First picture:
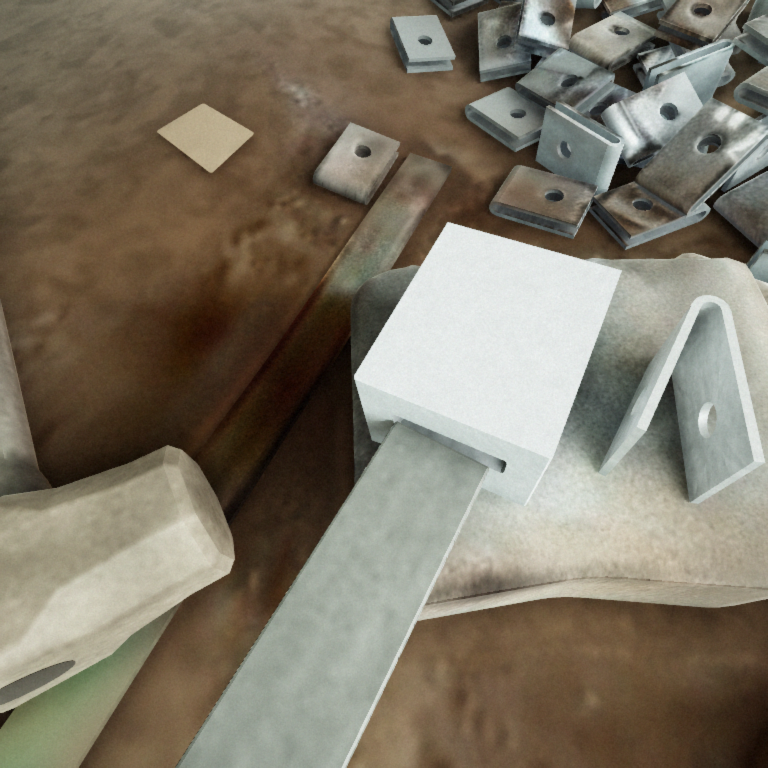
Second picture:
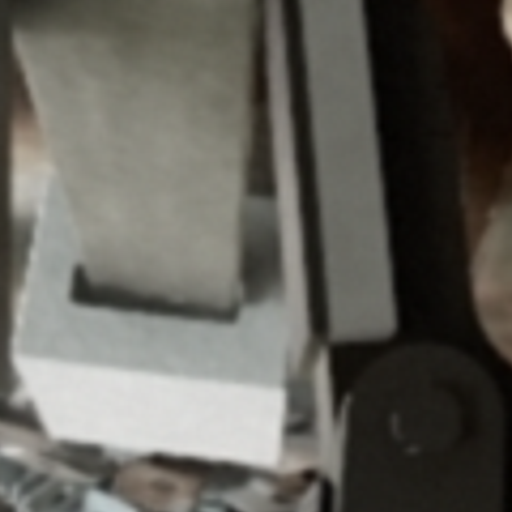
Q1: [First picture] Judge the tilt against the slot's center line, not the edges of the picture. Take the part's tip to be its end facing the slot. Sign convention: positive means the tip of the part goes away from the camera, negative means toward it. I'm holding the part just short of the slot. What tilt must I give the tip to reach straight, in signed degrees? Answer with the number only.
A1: -6.1
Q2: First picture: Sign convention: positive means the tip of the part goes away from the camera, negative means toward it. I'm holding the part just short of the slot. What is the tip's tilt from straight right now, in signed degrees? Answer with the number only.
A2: 6.1
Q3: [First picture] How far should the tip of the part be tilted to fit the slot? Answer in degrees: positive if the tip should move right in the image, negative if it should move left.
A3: -3.0°
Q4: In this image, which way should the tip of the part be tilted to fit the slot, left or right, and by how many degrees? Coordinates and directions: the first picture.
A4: Left, 3.0 degrees
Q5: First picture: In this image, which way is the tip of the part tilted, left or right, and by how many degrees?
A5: Right, 3.0 degrees
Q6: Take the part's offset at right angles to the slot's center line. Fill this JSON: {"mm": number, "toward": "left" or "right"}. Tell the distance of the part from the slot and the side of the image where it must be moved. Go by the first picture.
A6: {"mm": 1.1, "toward": "right"}
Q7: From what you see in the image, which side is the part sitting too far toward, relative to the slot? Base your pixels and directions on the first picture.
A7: The left
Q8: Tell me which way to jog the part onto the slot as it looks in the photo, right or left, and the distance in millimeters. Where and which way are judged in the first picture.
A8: Right, 1.1 millimeters
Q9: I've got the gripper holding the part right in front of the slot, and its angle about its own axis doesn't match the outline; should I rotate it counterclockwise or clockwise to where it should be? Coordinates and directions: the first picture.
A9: Rotate it 4.2° counterclockwise.
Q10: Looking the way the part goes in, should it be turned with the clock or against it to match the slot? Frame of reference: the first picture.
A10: Against it
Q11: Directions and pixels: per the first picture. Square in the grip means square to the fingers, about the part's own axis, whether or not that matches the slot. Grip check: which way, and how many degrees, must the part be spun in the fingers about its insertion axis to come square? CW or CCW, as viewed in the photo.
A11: CCW 14.4°
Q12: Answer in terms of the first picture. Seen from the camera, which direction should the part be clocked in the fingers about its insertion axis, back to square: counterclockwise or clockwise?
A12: counterclockwise
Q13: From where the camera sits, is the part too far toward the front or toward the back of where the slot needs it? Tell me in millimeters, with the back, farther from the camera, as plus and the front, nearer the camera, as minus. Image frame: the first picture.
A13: +1.3 mm
